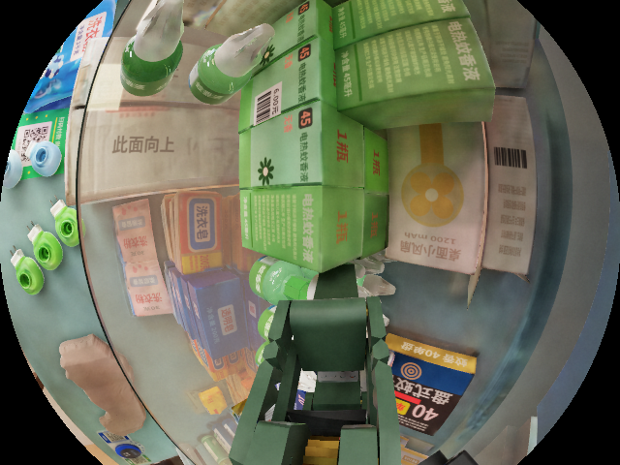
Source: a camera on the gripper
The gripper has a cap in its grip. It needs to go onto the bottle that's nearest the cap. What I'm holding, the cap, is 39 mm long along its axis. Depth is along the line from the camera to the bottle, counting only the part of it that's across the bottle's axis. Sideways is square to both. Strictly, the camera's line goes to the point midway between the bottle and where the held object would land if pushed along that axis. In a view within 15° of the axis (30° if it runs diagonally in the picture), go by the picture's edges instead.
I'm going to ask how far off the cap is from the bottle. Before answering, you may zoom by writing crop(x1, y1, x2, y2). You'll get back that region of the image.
crop(280, 240, 380, 340)
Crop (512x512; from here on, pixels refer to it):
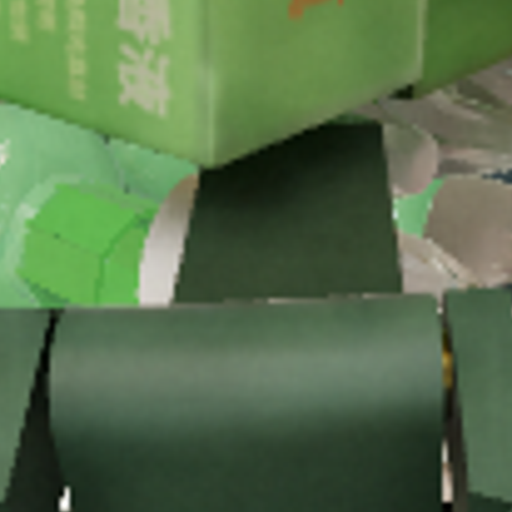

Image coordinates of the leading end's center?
(186, 264)

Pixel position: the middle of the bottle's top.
(144, 275)

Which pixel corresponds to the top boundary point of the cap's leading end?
(208, 174)

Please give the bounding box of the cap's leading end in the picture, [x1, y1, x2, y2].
[136, 171, 228, 355]

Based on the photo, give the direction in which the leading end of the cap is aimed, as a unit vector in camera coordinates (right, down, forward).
[-0.86, -0.05, 0.51]

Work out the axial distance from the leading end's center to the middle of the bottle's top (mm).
6 mm

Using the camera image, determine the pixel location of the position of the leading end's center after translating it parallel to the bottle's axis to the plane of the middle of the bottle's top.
(153, 251)

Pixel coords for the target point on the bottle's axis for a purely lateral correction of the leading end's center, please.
(176, 289)

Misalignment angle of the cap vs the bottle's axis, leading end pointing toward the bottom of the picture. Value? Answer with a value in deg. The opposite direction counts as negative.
9

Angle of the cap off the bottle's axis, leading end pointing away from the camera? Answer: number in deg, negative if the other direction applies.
-9

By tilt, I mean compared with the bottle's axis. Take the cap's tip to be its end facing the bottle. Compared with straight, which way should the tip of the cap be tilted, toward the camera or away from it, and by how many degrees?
Away from the camera, 9°

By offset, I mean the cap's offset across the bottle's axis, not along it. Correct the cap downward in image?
Yes

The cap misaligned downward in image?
No

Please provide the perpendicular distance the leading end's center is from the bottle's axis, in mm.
4 mm
